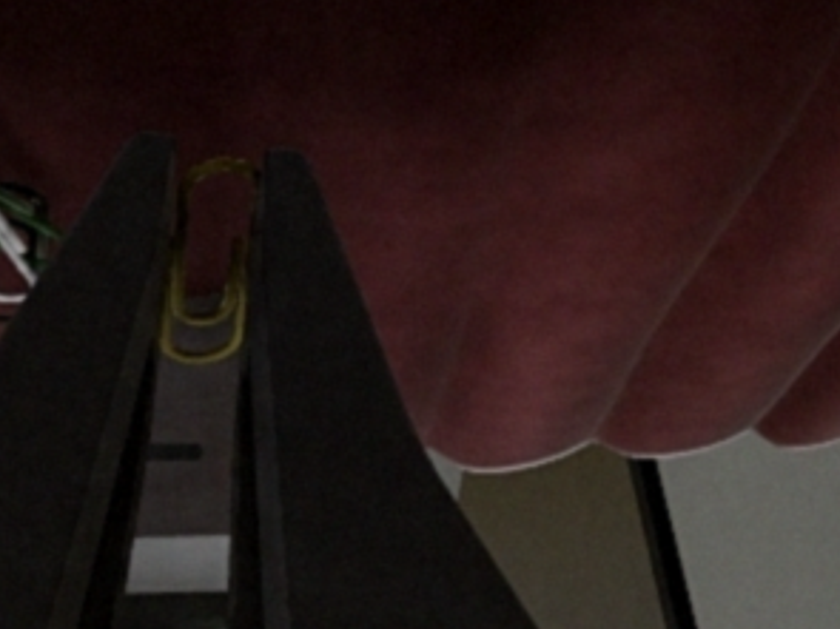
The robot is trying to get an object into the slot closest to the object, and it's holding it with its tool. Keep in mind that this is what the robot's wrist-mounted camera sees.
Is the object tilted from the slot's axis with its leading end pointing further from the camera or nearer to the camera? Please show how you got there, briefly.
If it were straight, the object would be seen about 27° from end-on
It's seen about 32° from end-on
Its tail end leans 32 - 27 = 5° further from the camera, so its leading end points nearer to the camera
=> nearer
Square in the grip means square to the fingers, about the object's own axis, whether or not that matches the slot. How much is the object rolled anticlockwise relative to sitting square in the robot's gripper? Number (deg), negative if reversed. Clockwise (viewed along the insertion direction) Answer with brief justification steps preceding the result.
Across its leading end, its midline runs from [170, 362] to [228, 358]
Square in the fingers, that would run from [170, 357] to [228, 363]
So it's rolled about 10° anticlockwise
=> +10
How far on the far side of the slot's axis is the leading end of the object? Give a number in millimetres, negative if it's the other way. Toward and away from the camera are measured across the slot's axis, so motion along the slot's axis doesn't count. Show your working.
Leading end at [199, 360], slot at [162, 451]
Gap along the axis ≈ 23.7 mm
Pushed straight in, it lands at [193, 452]
Its miss has a component of 0.2 px further from the camera
Scale that way ≈ 7.94 px/mm
Offset = 0.2 / 7.94 = 0.0 mm
=> 0.0
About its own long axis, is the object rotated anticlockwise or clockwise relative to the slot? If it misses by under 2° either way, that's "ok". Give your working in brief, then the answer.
Across its leading end, its midline runs from [170, 362] to [228, 358]
Matched to the slot, that would run from [170, 360] to [228, 360]
So it's rolled about 5° anticlockwise
=> anticlockwise
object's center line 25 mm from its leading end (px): [214, 197]
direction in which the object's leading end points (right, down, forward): [-0.12, 0.57, 0.81]
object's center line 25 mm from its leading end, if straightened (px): [209, 215]
